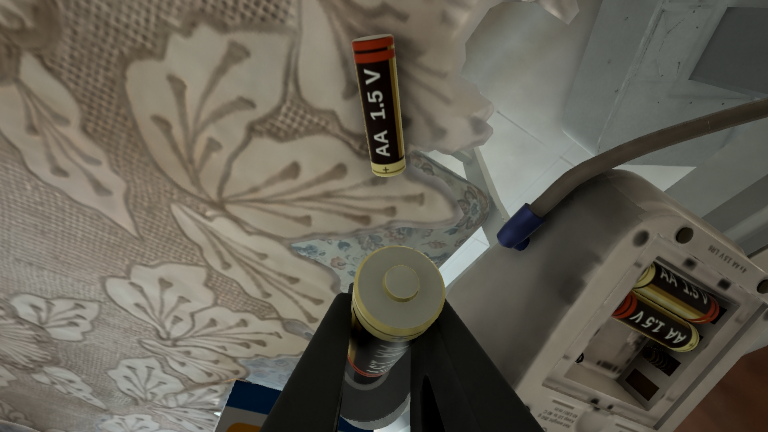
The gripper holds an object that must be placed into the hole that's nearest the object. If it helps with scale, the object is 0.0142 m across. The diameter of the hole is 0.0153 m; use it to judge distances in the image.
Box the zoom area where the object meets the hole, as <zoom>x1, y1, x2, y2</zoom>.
<zoom>270, 212, 490, 432</zoom>
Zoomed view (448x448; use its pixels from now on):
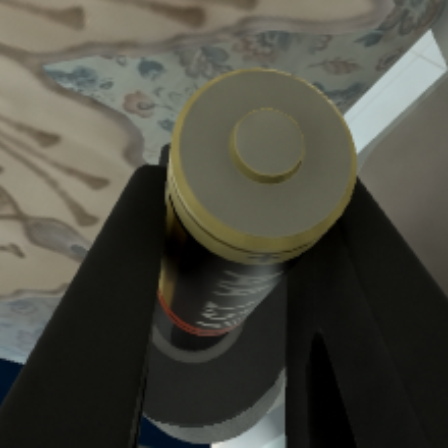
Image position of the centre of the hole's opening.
[195, 303]
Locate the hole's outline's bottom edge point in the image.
[193, 351]
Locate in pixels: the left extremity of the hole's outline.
[152, 303]
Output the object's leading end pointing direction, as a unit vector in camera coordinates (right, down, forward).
[-0.12, 0.56, 0.82]
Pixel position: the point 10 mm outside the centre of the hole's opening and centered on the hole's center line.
[190, 288]
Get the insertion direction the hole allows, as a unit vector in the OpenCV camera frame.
[0.03, 0.62, 0.78]
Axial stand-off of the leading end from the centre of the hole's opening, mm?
Hard to tell when looking along the axis: roughly 19 to 32 mm. A side view would settle it.
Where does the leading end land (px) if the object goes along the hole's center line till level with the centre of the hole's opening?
[217, 326]
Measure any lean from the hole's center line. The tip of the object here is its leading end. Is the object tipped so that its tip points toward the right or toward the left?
Its tip points toward the left.
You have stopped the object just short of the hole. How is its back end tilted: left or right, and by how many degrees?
Right, 9°
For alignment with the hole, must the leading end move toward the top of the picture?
yes
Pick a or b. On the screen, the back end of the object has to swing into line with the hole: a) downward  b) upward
b
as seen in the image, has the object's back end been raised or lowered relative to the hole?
it's been lowered.
